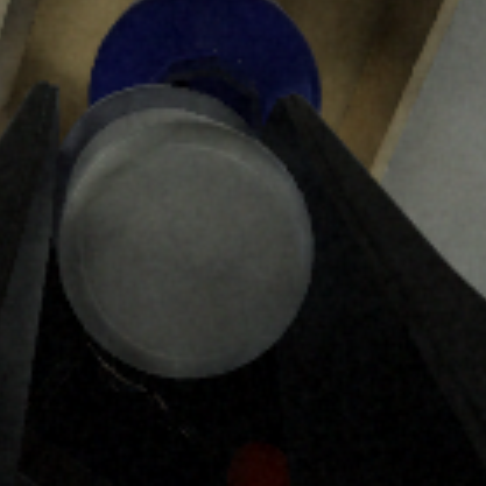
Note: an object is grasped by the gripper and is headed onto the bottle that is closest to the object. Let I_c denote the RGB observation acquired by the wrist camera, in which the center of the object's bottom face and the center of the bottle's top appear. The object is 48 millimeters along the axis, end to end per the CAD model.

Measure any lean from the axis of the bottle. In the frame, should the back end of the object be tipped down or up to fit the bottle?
down

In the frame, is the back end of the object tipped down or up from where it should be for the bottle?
up

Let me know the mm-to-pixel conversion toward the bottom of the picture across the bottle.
5.2

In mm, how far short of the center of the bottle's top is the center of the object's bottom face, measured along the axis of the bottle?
Unclear when looking along the axis: about 27 to 43 mm. A side view would help.

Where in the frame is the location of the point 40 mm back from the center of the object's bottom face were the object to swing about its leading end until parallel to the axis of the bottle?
(128, 317)

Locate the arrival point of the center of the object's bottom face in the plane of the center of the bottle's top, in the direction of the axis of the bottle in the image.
(164, 122)

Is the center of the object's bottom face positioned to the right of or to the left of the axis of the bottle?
left

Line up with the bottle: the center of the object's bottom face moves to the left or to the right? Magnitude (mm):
right, 7.1 mm

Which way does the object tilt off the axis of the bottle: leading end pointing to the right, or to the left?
left

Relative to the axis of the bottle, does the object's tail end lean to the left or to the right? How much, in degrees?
right, 7°

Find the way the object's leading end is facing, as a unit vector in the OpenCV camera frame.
[-0.03, 0.01, 1.00]

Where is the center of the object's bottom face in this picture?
(153, 186)

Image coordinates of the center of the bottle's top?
(203, 128)

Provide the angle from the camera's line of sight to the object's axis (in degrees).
8°
